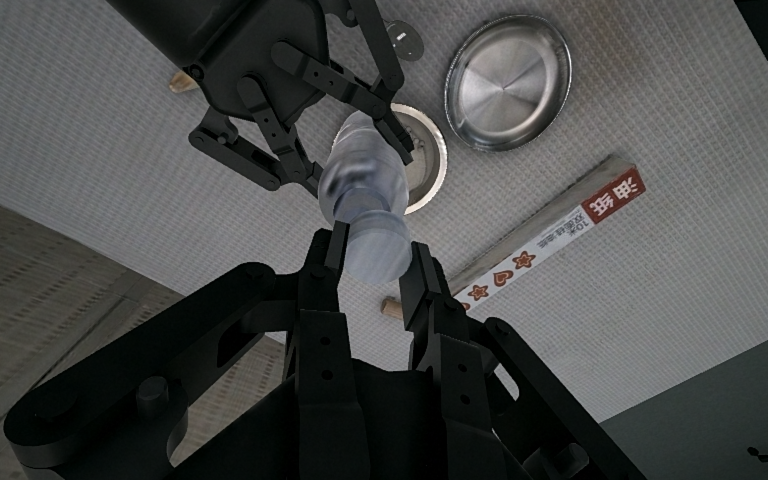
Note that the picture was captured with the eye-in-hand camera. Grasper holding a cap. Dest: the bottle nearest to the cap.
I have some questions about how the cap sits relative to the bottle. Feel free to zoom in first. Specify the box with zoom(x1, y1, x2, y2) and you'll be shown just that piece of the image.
zoom(300, 170, 440, 310)
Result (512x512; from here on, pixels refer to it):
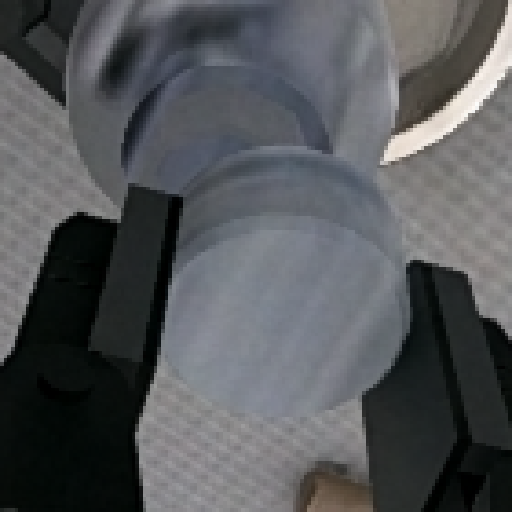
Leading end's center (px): (282, 248)
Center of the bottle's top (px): (222, 206)
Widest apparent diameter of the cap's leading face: 239 px
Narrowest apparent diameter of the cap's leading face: 193 px
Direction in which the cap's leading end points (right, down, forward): [0.00, -0.59, 0.81]
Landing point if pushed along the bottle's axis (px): (282, 206)
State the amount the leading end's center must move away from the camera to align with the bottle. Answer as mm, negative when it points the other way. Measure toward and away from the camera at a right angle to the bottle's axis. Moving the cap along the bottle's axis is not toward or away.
0.7
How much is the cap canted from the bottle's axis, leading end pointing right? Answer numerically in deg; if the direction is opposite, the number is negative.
0
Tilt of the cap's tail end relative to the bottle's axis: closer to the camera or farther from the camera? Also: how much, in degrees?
Farther, 4°
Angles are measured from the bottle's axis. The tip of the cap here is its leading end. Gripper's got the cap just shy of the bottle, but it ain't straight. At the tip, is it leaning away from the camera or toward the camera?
Toward
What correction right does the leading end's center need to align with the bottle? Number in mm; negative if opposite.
-8.4
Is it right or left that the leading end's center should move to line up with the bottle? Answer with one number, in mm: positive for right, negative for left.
-8.4
